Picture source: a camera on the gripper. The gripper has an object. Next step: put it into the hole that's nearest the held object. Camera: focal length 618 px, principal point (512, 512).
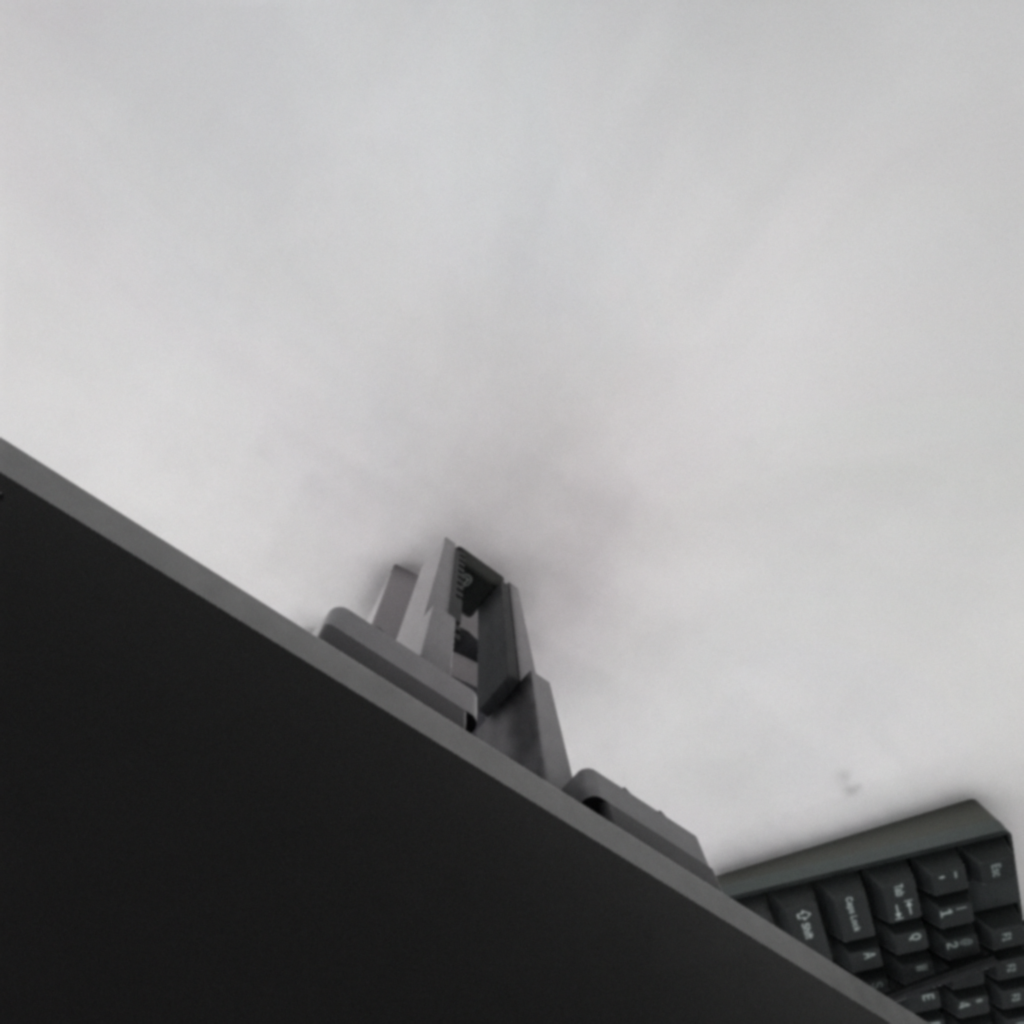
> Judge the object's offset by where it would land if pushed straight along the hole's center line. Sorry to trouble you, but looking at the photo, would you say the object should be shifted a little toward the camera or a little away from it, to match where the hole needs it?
away

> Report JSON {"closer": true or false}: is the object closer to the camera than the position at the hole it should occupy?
{"closer": true}

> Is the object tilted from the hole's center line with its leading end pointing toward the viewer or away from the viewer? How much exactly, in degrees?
2° away

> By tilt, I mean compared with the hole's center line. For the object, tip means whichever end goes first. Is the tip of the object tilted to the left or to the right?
The tip is tilted to the left.

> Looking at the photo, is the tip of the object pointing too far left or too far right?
It's pointing too far left.
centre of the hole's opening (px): (458, 639)
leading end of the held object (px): (445, 605)
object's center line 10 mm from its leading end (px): (465, 583)
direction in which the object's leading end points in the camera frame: [-0.63, 0.73, 0.28]
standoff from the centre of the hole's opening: 11.9 mm
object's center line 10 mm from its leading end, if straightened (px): (461, 579)
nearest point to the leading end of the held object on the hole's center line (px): (475, 611)
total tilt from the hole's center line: 10°
